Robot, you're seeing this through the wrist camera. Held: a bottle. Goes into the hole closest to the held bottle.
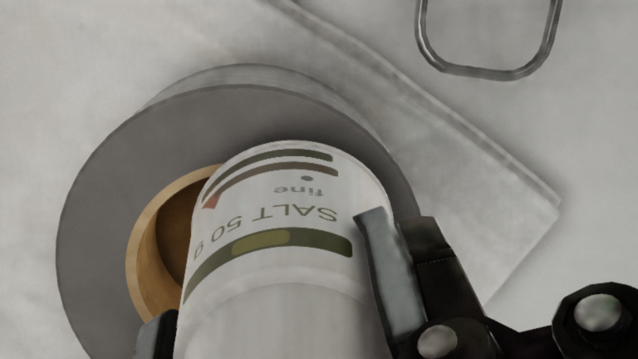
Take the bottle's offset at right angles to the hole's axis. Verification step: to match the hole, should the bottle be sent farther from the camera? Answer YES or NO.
YES

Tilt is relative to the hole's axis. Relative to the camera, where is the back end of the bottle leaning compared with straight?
Away from the camera

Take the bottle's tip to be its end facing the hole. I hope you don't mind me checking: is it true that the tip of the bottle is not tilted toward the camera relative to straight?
No

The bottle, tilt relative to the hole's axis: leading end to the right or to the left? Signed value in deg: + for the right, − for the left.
0

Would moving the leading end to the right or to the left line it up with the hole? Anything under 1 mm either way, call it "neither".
Left

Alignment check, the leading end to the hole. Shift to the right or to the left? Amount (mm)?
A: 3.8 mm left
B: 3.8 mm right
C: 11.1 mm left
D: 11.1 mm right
C
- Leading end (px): (293, 228)
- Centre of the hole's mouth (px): (243, 269)
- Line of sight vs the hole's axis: 22 deg
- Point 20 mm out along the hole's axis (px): (239, 304)
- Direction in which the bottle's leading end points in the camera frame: [-0.04, -0.40, 0.92]
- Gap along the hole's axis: 4.7 mm
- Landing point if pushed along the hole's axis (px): (292, 221)
